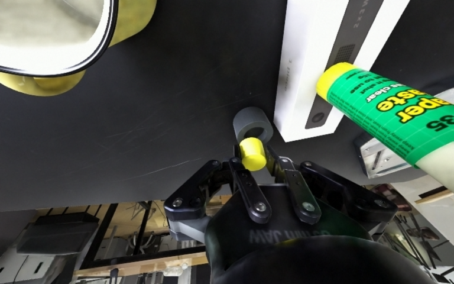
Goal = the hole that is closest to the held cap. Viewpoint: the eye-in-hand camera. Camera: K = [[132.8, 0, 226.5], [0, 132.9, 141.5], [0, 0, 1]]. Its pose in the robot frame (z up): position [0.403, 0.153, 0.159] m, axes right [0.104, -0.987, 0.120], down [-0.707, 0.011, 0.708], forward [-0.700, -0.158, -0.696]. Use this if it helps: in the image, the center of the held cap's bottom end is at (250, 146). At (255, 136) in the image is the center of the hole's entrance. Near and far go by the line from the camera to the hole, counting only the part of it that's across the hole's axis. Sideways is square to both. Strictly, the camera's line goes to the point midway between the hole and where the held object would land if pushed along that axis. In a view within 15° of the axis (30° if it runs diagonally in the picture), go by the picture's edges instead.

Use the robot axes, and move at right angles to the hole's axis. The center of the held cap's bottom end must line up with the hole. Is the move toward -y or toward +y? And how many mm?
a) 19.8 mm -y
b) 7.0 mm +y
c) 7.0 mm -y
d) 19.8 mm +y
c
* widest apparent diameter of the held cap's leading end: 23 px
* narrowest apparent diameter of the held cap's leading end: 17 px
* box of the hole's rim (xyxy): [243, 127, 266, 144]
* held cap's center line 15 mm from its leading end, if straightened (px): (253, 155)
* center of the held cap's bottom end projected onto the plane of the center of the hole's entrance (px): (248, 140)
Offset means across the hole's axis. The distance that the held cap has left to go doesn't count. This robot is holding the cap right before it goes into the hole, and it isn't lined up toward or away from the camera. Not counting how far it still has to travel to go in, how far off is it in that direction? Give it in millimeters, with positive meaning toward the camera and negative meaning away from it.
-4.4 mm
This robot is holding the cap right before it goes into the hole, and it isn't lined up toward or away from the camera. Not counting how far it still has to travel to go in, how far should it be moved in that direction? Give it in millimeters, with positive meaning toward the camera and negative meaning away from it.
+4.4 mm
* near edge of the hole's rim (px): (252, 128)
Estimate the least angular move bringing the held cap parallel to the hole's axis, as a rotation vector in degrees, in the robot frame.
[8, -5, 0]
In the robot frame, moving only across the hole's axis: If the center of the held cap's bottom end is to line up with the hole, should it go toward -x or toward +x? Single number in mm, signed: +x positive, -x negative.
+8.6
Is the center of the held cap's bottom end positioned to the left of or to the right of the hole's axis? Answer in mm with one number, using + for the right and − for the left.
-10.2
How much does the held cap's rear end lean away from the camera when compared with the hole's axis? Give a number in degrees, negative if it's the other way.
-8
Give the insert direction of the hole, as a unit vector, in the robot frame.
[0.00, 0.00, -1.00]
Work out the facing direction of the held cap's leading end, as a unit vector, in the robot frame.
[-0.08, -0.15, -0.99]
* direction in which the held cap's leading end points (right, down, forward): [0.02, -0.64, 0.77]
